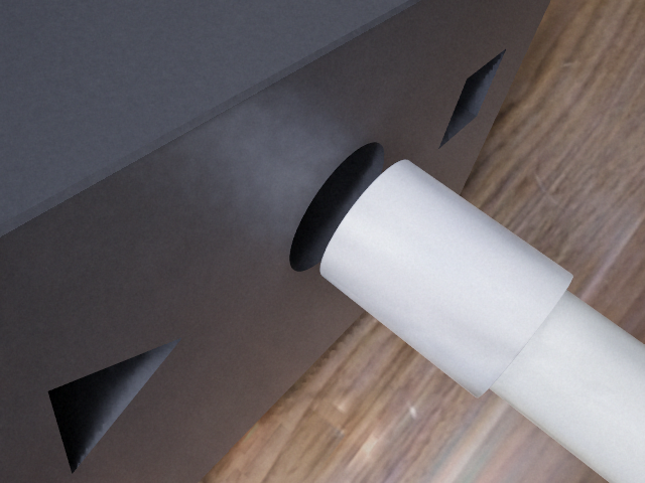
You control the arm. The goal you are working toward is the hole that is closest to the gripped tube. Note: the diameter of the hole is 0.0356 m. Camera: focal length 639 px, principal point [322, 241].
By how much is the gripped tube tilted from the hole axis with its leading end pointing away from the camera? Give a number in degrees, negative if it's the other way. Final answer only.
-3
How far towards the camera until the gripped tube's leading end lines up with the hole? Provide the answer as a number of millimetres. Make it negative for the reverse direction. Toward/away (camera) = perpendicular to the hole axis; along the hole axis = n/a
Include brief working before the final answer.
Leading end at [365, 218], hole at [338, 208]
Gap along the axis ≈ 6.2 mm
Pushed straight in, it lands at [344, 204]
Its miss has a component of 2.7 px further from the camera
Scale that way ≈ 1.33 px/mm
Offset = 2.7 / 1.33 = 2.0 mm
Final answer: 2.0
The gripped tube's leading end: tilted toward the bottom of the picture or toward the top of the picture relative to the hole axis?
Up
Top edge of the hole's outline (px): [381, 145]
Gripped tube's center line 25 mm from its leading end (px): [452, 283]
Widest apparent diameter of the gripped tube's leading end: 144 px
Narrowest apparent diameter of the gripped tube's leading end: 34 px
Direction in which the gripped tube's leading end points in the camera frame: [-0.76, -0.59, 0.26]
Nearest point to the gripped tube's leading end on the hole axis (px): [359, 223]
